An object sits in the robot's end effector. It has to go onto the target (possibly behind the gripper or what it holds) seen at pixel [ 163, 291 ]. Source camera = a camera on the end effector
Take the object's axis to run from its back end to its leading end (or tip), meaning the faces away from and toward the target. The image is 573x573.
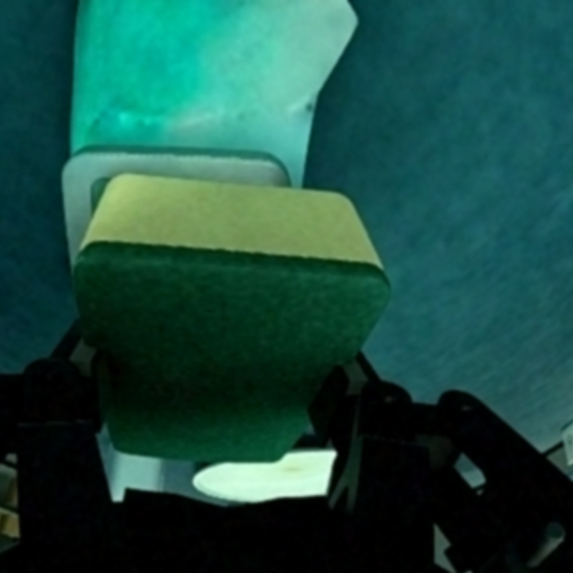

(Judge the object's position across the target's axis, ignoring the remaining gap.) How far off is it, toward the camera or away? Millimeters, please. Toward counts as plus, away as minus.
-1.5 mm
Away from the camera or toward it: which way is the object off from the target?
away
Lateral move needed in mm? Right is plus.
-18.0 mm
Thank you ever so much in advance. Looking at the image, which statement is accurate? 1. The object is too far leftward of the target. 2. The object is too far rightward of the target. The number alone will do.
2
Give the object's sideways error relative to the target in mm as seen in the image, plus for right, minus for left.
+18.0 mm
